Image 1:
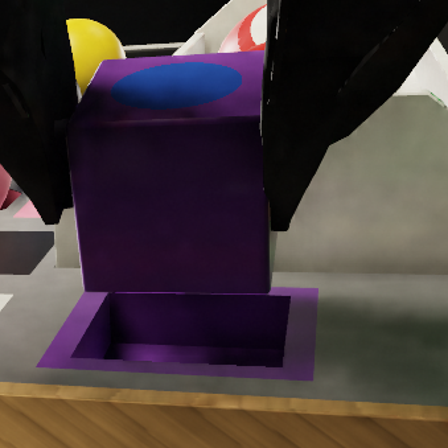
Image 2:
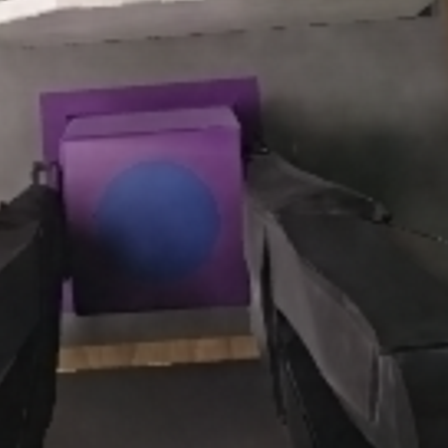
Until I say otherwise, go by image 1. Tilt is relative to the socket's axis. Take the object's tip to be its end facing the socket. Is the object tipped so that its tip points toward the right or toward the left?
Its tip points toward the right.

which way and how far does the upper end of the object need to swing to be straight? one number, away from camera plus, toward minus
+11°
